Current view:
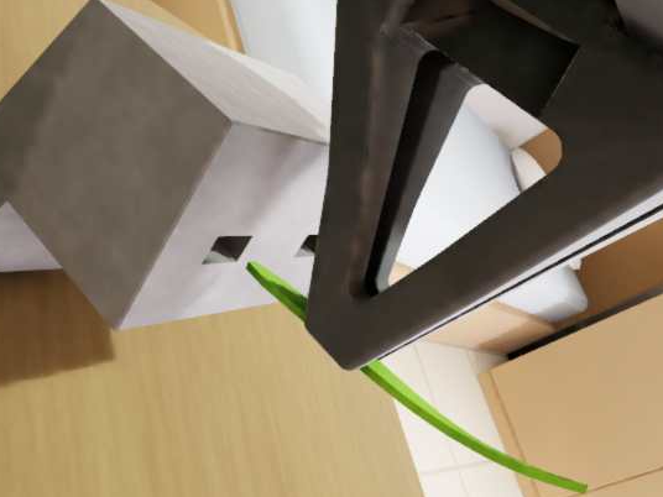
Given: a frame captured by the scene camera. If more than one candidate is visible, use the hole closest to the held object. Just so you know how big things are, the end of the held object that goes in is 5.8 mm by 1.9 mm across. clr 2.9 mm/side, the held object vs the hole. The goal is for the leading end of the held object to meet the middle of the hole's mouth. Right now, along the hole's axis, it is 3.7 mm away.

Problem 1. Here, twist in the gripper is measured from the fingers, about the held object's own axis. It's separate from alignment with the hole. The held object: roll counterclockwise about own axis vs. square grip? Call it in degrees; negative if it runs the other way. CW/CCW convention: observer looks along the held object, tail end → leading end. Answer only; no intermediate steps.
2
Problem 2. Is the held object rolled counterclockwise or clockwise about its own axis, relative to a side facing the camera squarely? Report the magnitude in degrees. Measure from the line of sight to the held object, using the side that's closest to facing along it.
Counterclockwise, 28 degrees
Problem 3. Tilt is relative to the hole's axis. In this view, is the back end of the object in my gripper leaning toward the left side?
No
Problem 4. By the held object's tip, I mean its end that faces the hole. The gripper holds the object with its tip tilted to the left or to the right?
The tip is tilted to the left.
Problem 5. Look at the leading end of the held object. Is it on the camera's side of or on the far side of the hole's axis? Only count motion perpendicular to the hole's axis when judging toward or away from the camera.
Far side
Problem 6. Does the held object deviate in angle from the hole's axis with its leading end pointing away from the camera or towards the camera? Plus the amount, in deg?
Away, 4 degrees
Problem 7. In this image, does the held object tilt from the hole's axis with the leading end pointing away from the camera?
Yes
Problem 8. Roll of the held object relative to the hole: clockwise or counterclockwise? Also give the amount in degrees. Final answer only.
Counterclockwise, 2 degrees
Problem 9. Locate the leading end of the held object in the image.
(249, 264)
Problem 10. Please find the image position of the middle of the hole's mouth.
(227, 249)
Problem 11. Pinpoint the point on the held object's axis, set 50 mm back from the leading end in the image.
(420, 402)
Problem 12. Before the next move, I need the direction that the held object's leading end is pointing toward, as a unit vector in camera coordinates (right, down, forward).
[-0.74, -0.55, 0.38]
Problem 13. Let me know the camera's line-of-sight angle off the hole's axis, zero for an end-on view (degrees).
61 degrees
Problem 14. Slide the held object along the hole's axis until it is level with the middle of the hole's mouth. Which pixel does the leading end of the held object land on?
(239, 254)
